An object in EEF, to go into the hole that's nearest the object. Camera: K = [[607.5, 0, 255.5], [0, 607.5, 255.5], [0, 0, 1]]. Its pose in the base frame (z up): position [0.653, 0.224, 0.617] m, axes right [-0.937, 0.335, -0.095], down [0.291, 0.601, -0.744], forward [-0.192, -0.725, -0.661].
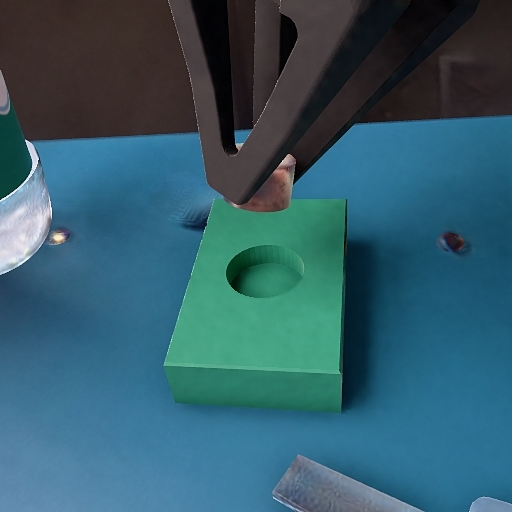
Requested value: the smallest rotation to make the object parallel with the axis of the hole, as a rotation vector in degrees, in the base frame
[-11, 17, 0]
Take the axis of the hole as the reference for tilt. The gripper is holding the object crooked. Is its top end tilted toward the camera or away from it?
away
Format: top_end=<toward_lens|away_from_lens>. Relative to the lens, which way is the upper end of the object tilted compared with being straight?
top_end=away_from_lens
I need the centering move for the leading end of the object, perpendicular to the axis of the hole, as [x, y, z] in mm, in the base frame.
[0.1, 0.4, 0.0]
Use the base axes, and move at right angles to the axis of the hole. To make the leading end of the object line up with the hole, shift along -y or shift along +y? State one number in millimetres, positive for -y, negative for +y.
-0.4
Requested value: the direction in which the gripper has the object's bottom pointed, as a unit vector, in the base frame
[0.29, 0.19, -0.94]
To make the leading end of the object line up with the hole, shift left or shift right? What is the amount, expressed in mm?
0.0 mm
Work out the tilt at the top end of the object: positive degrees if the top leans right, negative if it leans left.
+13°
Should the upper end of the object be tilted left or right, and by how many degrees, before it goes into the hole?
Left, 13 degrees
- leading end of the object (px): [256, 199]
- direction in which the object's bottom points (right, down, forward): [-0.12, 0.90, 0.43]
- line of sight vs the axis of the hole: 47 degrees
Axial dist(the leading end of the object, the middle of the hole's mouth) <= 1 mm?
no
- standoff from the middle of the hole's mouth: 30.4 mm
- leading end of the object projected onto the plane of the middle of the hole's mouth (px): [264, 269]
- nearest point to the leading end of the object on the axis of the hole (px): [256, 200]
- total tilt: 20 degrees
